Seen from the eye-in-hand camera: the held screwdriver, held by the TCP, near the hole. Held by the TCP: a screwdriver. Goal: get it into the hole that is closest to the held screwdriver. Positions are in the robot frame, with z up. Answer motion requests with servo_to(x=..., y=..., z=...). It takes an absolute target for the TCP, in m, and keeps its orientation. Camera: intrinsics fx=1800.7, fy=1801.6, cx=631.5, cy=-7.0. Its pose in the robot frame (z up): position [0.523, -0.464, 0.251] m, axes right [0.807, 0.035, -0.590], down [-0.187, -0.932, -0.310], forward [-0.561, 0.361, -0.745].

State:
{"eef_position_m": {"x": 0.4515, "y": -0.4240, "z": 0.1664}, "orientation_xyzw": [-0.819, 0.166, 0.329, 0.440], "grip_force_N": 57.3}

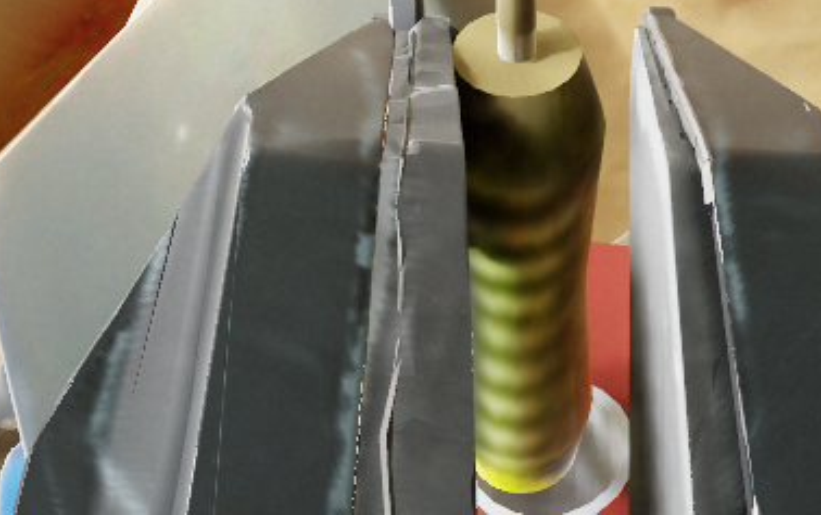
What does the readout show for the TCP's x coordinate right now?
0.4515 m

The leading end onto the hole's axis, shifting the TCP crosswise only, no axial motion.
servo_to(x=0.4528, y=-0.4237, z=0.1654)
